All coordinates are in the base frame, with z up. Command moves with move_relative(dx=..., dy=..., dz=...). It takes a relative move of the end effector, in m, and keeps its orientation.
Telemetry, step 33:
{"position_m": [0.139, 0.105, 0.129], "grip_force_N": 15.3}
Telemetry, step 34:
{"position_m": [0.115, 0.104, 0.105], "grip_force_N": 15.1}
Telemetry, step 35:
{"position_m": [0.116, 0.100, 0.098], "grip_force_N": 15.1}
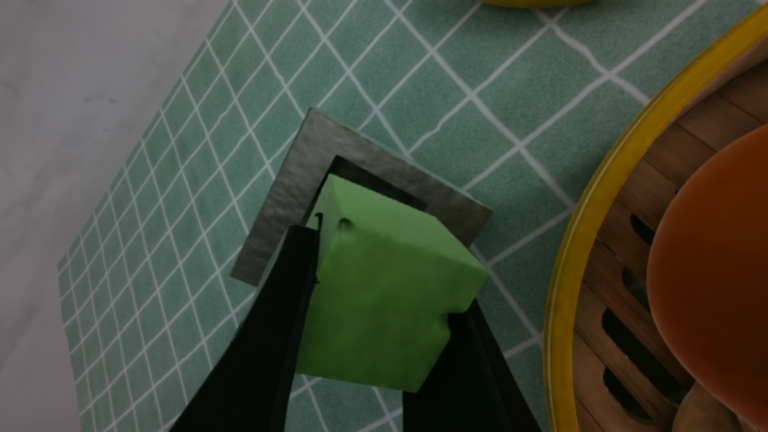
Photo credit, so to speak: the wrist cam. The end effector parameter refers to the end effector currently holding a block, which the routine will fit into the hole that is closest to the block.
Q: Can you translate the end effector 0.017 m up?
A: move_relative(dx=0.000, dy=0.000, dz=0.017)

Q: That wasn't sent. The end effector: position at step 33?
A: [0.139, 0.105, 0.129]
